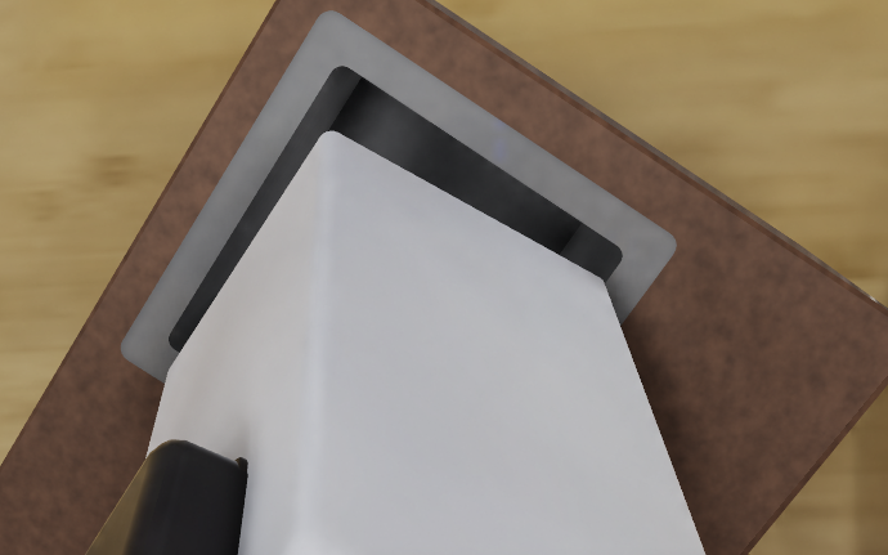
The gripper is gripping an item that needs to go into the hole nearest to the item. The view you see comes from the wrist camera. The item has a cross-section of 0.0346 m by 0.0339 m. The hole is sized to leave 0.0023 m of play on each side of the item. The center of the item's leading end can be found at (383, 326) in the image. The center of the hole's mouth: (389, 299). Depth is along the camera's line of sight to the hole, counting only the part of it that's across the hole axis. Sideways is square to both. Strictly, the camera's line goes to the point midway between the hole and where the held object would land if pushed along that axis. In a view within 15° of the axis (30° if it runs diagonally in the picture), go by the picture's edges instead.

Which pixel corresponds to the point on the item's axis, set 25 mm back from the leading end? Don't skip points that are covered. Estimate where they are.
(389, 500)

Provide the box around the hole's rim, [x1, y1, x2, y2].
[164, 60, 627, 516]

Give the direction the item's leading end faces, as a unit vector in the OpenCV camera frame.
[-0.06, -0.53, 0.85]

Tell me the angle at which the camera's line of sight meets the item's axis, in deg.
36°

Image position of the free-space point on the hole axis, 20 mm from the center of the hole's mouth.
(366, 354)

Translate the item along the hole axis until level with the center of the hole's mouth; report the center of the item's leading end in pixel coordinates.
(391, 303)

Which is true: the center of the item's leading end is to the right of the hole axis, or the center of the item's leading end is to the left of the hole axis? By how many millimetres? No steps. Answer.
0 mm

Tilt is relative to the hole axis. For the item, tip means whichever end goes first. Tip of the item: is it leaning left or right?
Left.

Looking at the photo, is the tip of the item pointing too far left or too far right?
It's pointing too far left.

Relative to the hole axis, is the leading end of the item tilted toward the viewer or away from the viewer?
Toward

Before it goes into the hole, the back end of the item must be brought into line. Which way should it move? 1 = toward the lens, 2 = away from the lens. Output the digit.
1

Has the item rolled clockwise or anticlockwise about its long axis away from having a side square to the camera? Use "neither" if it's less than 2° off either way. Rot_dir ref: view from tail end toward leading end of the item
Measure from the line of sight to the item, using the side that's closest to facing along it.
Clockwise
